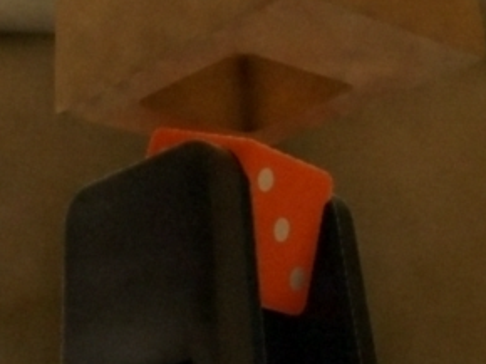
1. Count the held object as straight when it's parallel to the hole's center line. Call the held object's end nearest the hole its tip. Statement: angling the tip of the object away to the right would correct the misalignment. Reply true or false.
false
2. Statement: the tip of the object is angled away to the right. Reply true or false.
true
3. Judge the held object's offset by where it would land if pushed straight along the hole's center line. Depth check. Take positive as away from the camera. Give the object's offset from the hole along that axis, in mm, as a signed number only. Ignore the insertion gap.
+5.2
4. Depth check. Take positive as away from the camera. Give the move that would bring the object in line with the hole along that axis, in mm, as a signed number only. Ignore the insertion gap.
-5.2
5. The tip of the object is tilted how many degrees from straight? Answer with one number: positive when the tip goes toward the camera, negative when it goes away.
+11°
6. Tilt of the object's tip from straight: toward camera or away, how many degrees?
Toward, 11°
